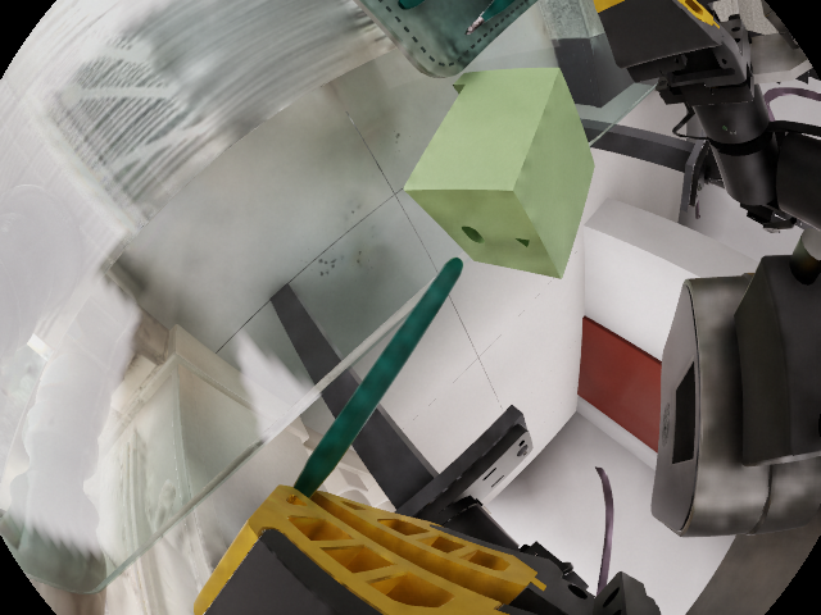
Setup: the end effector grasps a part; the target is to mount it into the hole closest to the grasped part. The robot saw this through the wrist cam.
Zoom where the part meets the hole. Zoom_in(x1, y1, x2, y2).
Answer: zoom_in(340, 170, 520, 350)
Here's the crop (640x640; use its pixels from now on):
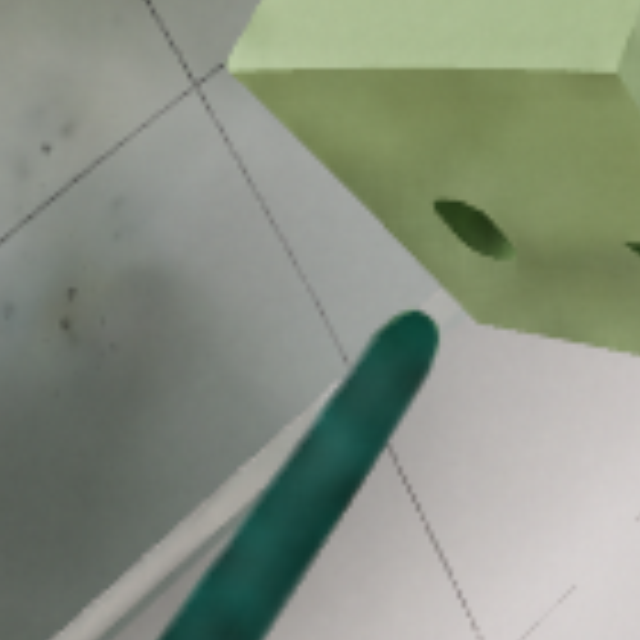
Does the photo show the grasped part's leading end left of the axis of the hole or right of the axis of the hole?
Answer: left
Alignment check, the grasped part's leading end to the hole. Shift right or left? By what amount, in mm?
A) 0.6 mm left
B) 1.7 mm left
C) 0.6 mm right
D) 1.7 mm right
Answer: C
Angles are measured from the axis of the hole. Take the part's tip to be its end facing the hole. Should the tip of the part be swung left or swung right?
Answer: It should be swung left.
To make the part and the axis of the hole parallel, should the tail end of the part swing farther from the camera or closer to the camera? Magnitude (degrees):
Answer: 0 degrees
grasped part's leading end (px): (425, 319)
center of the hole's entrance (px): (475, 230)
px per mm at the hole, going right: 14.2
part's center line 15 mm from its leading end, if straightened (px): (335, 512)
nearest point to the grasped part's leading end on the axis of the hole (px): (436, 316)
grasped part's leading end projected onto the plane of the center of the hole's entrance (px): (463, 234)
